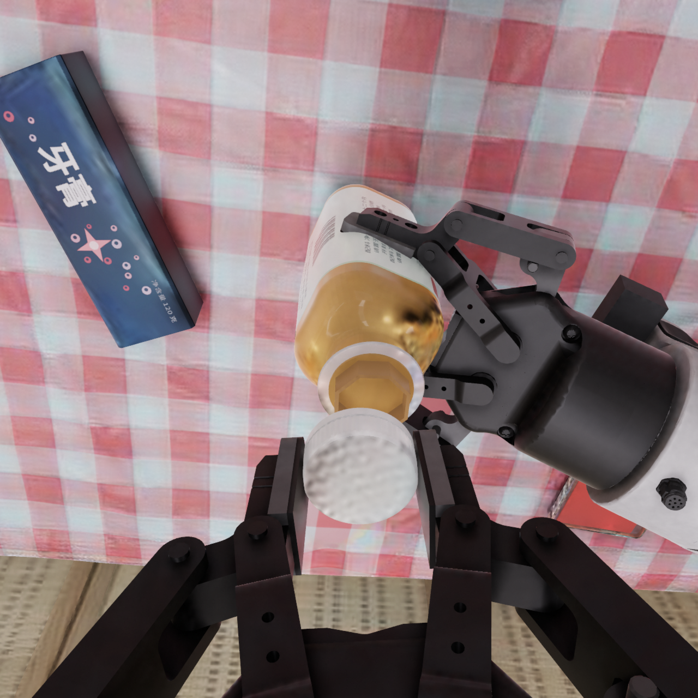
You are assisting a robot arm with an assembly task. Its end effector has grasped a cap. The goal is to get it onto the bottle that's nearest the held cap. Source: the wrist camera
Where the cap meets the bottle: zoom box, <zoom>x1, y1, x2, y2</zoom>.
<zoom>240, 310, 510, 580</zoom>
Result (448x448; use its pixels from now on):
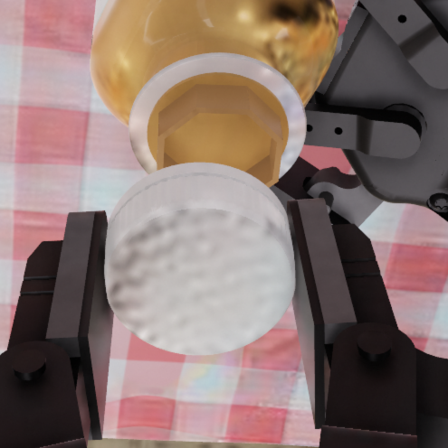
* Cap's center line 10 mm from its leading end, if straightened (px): (199, 276)
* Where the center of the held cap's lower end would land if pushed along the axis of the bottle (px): (196, 131)
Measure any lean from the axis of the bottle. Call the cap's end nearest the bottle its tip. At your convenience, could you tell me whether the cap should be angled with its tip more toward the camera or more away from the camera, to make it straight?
Toward
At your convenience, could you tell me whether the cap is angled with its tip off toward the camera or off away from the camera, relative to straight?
Away
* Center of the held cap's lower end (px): (198, 240)
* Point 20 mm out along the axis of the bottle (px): (222, 217)
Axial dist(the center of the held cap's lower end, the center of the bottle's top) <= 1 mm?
No
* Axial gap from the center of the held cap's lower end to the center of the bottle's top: 36.1 mm
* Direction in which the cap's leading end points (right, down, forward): [-0.01, -0.44, 0.90]
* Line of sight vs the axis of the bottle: 37 degrees
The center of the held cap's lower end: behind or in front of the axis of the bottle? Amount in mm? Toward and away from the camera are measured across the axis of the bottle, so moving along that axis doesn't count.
8.2 mm in front
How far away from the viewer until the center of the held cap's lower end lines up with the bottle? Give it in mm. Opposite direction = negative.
+8.2
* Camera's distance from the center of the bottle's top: 22.9 cm
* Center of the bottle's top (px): (219, 159)
